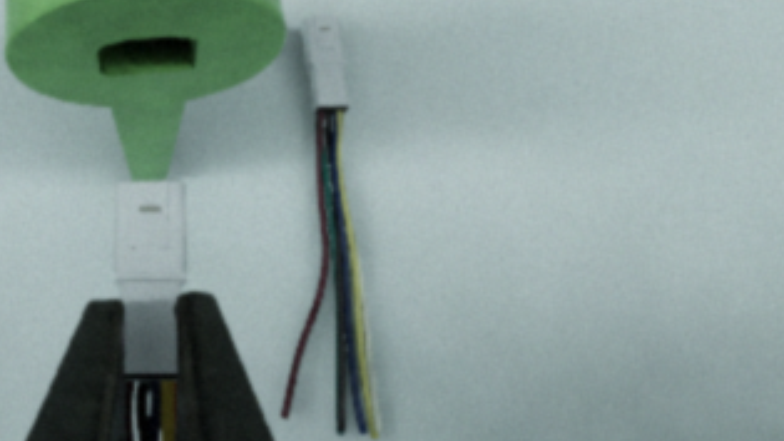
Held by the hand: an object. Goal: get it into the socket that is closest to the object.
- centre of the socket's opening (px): (147, 56)
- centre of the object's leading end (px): (150, 186)
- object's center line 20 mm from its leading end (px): (145, 325)
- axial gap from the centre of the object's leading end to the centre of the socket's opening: 20.3 mm
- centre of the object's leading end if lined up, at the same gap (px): (158, 178)
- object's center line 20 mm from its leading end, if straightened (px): (162, 325)
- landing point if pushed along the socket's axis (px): (140, 69)
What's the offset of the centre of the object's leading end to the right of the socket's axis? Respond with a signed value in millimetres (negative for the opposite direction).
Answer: -1.3
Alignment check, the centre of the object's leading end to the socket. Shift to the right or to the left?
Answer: right
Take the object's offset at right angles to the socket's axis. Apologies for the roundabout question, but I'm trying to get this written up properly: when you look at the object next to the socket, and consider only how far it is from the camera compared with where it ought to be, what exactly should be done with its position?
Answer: Move it closer to the camera
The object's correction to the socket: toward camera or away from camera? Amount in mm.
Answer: Toward camera, 4.6 mm.
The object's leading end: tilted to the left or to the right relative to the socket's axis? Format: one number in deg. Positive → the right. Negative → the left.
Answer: 7
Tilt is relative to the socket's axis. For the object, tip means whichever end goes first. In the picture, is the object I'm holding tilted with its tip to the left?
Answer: No
